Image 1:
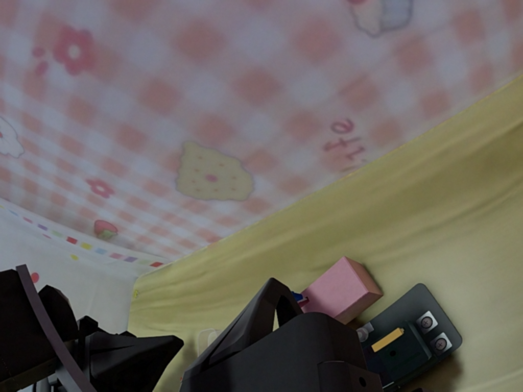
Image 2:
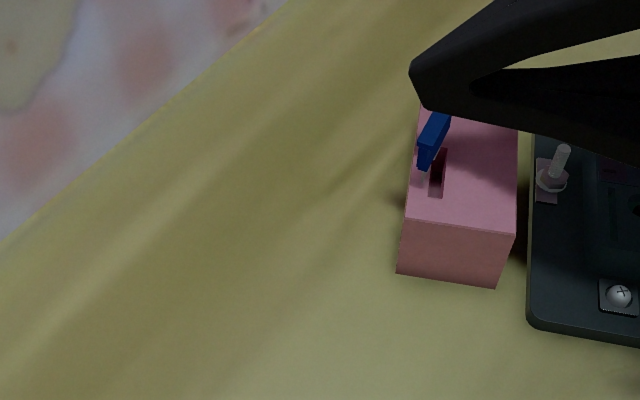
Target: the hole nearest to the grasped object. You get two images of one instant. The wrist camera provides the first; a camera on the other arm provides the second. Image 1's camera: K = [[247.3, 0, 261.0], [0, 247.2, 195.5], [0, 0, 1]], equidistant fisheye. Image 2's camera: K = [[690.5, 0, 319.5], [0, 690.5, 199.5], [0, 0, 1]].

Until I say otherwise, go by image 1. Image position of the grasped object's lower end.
(298, 302)
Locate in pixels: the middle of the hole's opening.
(298, 306)
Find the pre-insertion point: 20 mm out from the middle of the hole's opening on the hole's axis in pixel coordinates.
(278, 303)
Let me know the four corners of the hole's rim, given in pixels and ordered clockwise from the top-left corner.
(287, 311), (307, 296), (309, 301), (289, 316)
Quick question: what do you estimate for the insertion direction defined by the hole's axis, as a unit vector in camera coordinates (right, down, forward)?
[0.71, 0.40, 0.58]
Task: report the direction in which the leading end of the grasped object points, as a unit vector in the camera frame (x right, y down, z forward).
[0.71, 0.42, 0.56]
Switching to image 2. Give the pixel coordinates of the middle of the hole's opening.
(437, 171)
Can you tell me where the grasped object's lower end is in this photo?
(430, 165)
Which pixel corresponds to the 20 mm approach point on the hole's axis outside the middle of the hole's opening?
(448, 121)
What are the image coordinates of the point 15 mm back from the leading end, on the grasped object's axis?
(436, 127)
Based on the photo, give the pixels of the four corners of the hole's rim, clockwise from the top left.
(433, 145), (447, 148), (442, 199), (427, 196)
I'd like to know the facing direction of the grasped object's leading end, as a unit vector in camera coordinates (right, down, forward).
[0.02, 0.61, 0.79]
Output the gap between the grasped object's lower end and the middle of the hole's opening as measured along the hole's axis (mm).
0 mm
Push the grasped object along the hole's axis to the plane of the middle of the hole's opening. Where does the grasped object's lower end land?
(430, 165)
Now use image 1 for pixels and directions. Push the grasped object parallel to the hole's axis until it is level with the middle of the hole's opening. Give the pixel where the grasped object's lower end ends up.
(299, 302)
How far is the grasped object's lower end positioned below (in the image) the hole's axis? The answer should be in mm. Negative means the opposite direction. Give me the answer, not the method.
-3
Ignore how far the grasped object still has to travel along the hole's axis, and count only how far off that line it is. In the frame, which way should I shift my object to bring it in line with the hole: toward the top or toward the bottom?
bottom
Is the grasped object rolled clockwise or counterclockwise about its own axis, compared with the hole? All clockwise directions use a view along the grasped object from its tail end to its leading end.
clockwise
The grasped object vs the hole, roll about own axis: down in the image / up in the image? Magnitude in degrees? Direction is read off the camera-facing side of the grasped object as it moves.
down, 15 deg
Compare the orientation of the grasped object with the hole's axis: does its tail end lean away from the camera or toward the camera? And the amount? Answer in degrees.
away, 1 deg
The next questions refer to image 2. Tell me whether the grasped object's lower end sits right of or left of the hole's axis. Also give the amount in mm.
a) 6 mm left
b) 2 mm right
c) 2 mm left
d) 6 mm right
c
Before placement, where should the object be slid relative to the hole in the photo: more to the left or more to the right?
It should be slid more to the right.
